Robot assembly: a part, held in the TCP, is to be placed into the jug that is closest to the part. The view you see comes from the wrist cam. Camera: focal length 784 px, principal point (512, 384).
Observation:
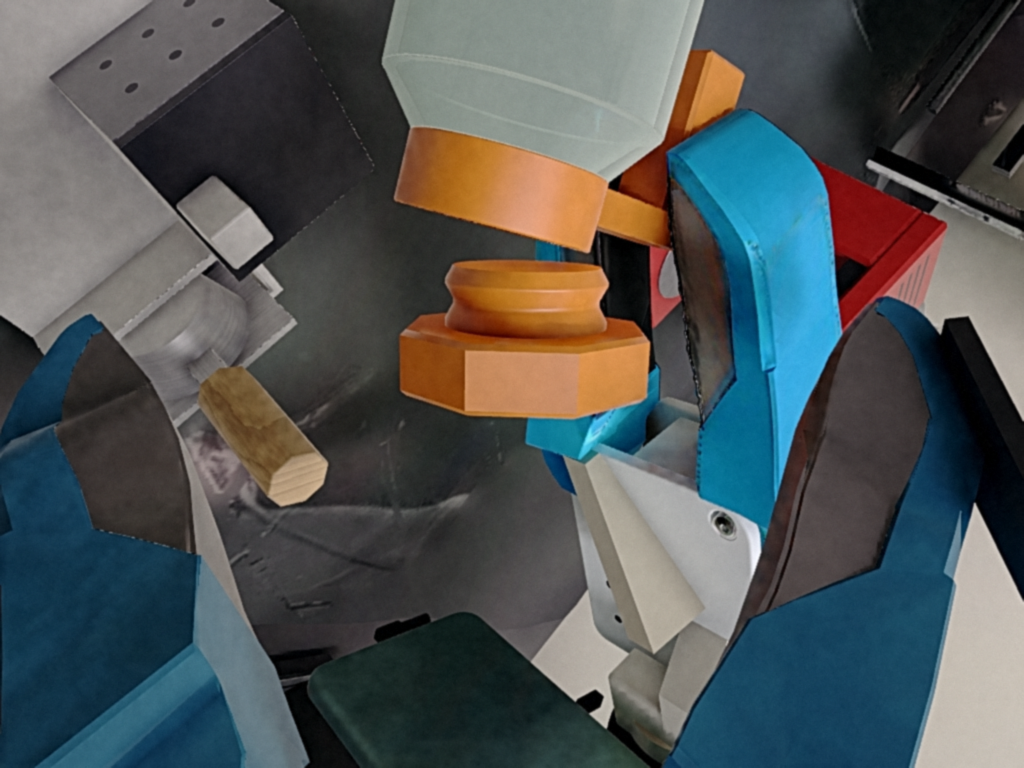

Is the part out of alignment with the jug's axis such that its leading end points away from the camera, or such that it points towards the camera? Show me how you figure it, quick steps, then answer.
If it were straight, the part would be seen about 92° from end-on
It's seen about 94° from end-on
Its tail end leans 94 - 92 = 2° away from the camera, so its leading end points towards the camera
Answer: towards

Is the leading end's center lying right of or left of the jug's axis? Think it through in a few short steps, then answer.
Leading end at (527, 265), jug at (492, 227)
Gap along the axis ≈ 5.2 mm
Pushed straight in, it lands at (534, 238)
Its miss has a component of 43.6 px right
Scale that way ≈ 5.24 px/mm
Offset = 43.6 / 5.24 = 8.3 mm
Answer: right

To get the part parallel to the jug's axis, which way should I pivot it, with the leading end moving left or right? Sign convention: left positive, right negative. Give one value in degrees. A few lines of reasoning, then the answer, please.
Leading end at (527, 265)
20 mm back along its center line: (524, 372)
If it were straight, that would be at (499, 369)
The difference has a component of 24.9 px right
At about 5.29 px/mm, that's 24.9 / 5.29 = 4.7 mm
Its tail end leans asin(4.7 / 20) = 14° that way, so its leading end points left
Answer: -14

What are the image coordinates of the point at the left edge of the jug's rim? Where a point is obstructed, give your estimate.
(415, 206)

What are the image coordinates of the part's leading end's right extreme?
(605, 267)

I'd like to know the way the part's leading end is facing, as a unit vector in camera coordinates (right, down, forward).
[0.02, -0.97, -0.23]

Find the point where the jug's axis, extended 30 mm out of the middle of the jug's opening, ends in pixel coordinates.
(455, 370)

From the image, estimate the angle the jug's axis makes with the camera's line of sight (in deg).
90

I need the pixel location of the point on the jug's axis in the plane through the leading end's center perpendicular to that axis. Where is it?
(485, 252)
